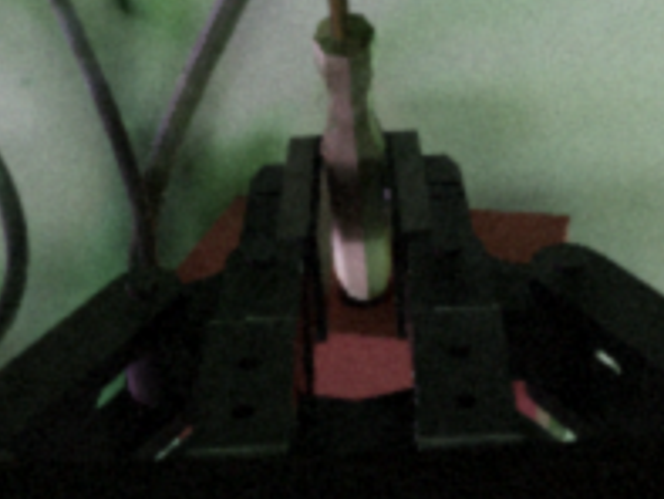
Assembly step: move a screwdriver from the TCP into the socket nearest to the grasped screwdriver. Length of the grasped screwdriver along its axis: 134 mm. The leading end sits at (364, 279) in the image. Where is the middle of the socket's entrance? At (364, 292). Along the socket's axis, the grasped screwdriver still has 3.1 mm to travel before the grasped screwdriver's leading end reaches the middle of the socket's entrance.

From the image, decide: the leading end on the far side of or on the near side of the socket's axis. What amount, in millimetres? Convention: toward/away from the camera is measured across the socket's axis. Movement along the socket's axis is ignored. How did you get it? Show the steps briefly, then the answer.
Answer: Leading end at (364, 279), socket at (364, 292)
Gap along the axis ≈ 3.1 mm
Pushed straight in, it lands at (366, 291)
Its miss has a component of 0.3 px to the far side
Scale that way ≈ 2.38 px/mm
Offset = 0.3 / 2.38 = 0.1 mm
Final answer: 0.1 mm to the far side

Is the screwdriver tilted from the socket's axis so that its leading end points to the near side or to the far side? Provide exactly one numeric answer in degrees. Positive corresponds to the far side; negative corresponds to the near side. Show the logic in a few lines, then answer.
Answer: If it were straight, the screwdriver would be seen about 59° from end-on
It's seen about 31° from end-on
Its rear end leans 59 - 31 = 28° to the near side, so its leading end points to the far side
Final answer: +28

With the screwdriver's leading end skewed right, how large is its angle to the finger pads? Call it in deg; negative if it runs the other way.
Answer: 0
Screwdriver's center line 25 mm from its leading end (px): (358, 214)
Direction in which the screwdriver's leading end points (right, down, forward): [0.08, 0.56, 0.82]
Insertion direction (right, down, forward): [0.09, 0.89, 0.45]
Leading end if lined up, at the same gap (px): (363, 279)
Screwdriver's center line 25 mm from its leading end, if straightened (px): (356, 174)
